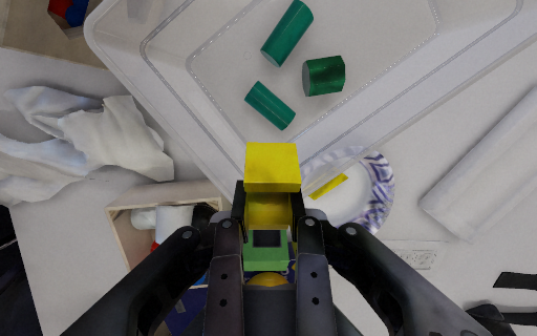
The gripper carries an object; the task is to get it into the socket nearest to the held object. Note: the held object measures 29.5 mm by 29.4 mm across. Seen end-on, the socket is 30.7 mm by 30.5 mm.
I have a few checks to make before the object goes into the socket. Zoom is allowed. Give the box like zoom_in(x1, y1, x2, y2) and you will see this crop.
zoom_in(160, 136, 360, 336)
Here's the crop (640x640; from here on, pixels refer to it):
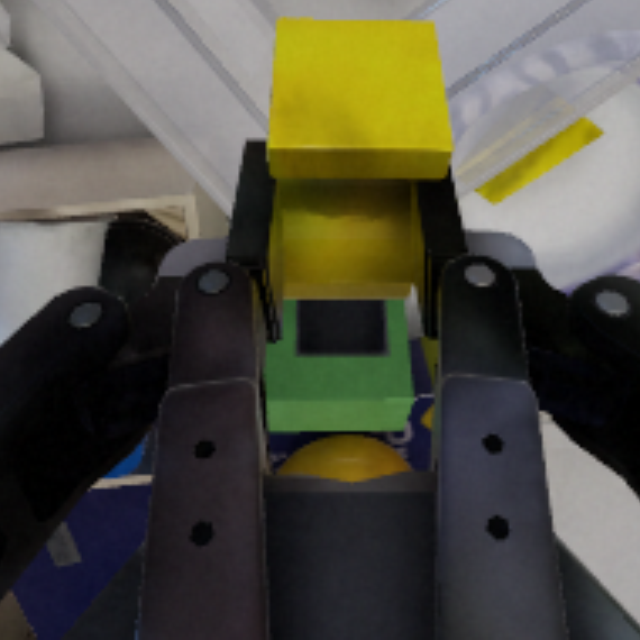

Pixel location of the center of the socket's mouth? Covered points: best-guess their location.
[341, 310]

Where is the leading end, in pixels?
[343, 239]

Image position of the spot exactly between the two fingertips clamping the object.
[347, 176]

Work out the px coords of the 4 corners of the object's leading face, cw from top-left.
[284, 186], [400, 187], [409, 299], [278, 299]

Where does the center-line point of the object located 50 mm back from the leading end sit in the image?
[355, 108]

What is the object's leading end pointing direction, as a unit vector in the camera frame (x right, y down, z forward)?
[-0.05, 0.63, 0.77]

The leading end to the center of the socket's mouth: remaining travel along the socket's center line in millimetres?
Can't tell exactly at this size: roughly 86 to 112 mm. A closer look would help.

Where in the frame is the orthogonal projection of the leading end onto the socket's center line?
[359, 158]

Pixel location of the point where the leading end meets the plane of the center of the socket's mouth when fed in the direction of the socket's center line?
[329, 379]

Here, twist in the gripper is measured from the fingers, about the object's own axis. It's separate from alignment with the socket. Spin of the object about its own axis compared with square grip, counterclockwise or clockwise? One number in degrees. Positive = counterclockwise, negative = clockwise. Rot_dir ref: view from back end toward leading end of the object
0

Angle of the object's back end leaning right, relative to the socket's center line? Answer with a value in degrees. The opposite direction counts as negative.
0

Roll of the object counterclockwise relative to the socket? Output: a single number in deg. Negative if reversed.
0

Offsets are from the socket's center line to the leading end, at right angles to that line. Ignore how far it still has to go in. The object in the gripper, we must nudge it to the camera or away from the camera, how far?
Away from the camera, 25.0 mm.

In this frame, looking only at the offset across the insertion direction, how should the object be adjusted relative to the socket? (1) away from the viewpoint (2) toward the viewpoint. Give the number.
1

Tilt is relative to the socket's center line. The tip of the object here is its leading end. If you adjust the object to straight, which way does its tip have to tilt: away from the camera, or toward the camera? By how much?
Toward the camera, 4 degrees

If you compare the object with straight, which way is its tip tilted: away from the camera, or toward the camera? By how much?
Away from the camera, 4 degrees

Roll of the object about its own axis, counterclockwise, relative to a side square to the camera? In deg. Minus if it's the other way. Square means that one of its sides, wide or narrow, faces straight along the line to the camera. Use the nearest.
6
